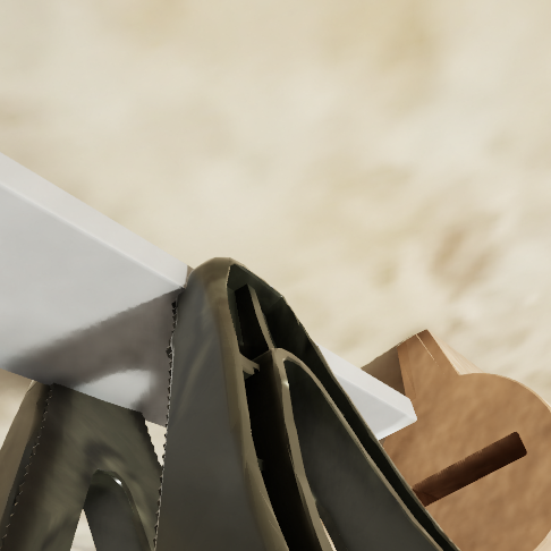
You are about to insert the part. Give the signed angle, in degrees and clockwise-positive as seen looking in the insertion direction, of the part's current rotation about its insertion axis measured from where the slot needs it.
+2°
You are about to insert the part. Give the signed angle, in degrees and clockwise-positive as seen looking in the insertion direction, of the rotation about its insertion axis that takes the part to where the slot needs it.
-2°
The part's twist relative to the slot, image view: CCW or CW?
CW
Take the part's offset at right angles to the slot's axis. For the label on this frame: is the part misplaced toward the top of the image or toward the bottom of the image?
Bottom
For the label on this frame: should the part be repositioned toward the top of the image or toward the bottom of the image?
Top
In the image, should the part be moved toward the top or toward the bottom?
Top
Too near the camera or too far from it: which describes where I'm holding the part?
Too far from it.
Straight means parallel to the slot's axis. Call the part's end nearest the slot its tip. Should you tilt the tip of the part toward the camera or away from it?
toward
